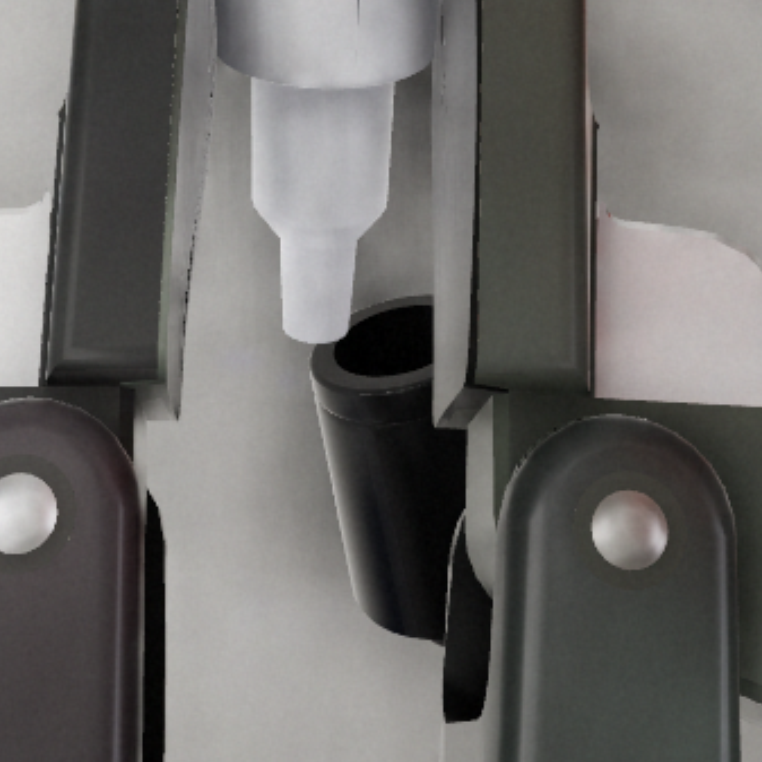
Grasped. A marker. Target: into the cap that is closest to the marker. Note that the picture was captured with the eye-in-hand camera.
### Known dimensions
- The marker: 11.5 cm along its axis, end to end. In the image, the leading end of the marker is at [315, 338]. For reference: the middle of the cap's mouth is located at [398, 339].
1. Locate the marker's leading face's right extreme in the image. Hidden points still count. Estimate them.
[348, 337]

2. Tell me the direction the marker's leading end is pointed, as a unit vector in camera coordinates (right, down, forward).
[-0.02, 0.94, 0.33]

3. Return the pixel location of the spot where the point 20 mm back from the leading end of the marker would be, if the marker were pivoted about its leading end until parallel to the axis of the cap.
[251, 110]

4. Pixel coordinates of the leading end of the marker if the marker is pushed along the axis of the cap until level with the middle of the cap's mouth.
[325, 373]

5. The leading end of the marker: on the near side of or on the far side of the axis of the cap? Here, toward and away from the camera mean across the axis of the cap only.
Near side

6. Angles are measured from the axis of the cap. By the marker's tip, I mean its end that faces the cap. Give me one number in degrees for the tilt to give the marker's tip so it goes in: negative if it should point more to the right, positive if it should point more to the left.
-15.3°

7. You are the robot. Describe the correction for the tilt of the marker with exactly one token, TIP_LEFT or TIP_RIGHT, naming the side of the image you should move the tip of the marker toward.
TIP_RIGHT
